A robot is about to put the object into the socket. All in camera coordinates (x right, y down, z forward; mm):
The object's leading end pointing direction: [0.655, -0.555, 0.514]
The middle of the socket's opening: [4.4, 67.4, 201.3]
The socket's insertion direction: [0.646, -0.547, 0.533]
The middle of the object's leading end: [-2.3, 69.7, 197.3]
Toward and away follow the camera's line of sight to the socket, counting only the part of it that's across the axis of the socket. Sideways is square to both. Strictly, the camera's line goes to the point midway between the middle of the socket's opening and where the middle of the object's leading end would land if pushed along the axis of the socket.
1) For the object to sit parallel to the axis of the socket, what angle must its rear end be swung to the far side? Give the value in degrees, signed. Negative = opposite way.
-1
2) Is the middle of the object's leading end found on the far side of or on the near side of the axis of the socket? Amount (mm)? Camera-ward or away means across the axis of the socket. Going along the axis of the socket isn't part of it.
0.5 mm to the near side
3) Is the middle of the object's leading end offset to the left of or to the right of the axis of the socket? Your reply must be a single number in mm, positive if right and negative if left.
-2.5
